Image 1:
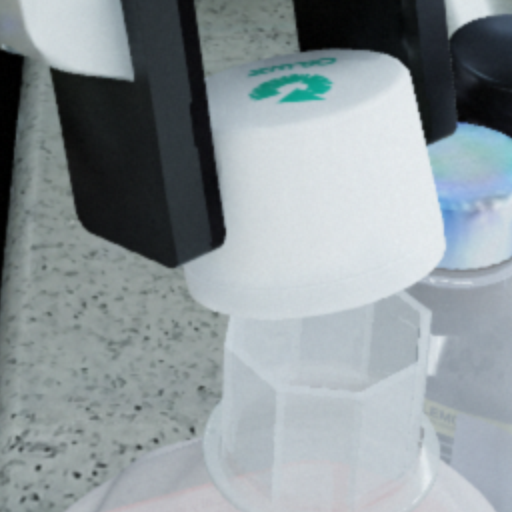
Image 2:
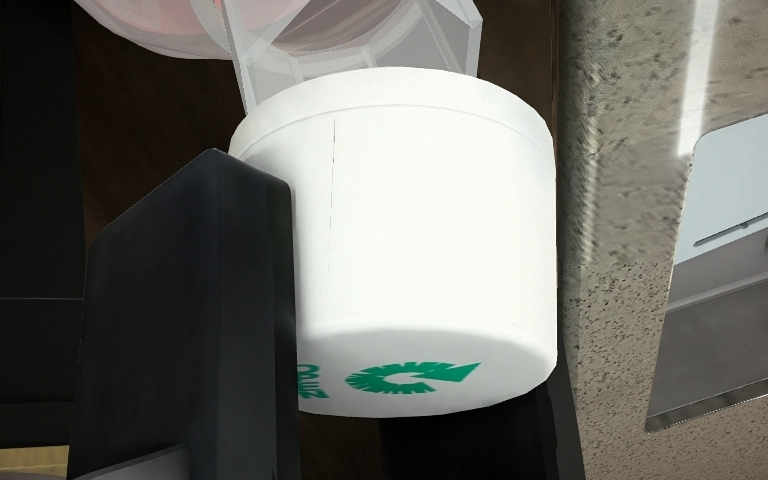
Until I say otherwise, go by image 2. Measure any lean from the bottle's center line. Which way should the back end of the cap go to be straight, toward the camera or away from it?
Toward the camera, by 10°.

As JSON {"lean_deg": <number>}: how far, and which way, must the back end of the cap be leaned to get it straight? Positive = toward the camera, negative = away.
{"lean_deg": 10}

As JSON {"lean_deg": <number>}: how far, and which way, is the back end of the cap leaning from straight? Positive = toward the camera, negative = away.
{"lean_deg": -10}

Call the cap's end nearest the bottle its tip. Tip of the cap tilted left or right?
Right

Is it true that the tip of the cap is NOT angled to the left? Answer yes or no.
yes

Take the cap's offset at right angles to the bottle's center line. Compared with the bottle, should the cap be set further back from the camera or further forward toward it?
Further forward

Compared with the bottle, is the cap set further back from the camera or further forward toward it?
Further back
